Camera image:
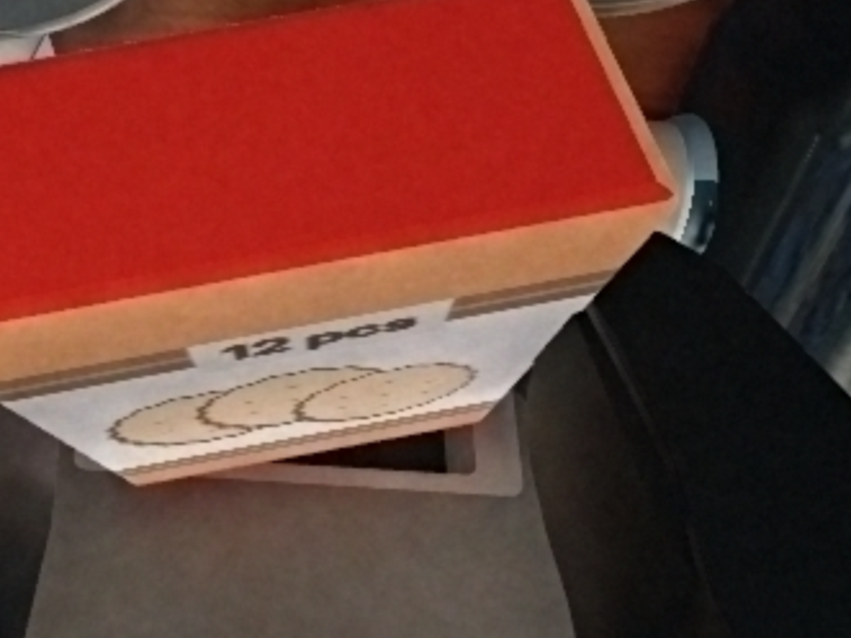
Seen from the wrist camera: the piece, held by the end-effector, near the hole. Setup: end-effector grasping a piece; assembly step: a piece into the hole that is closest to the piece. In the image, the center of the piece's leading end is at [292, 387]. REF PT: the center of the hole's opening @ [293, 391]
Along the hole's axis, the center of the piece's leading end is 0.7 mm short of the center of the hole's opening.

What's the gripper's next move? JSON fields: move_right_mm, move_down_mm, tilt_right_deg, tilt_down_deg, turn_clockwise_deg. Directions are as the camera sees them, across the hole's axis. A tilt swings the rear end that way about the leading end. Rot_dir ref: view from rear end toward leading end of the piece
{"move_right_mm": 0.1, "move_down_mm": 0.4, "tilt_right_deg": 0, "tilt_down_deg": 0, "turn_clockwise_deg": 14}

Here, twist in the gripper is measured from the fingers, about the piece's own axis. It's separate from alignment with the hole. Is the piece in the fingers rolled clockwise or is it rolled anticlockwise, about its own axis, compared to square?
Anticlockwise
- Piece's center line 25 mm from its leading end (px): [285, 337]
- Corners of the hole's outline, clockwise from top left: [127, 315], [471, 332], [475, 475], [108, 453]
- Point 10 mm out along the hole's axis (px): [290, 373]
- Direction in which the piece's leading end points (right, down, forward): [0.05, 0.39, 0.92]
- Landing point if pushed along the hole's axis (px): [292, 388]
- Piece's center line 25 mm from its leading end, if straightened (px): [284, 335]
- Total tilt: 1°
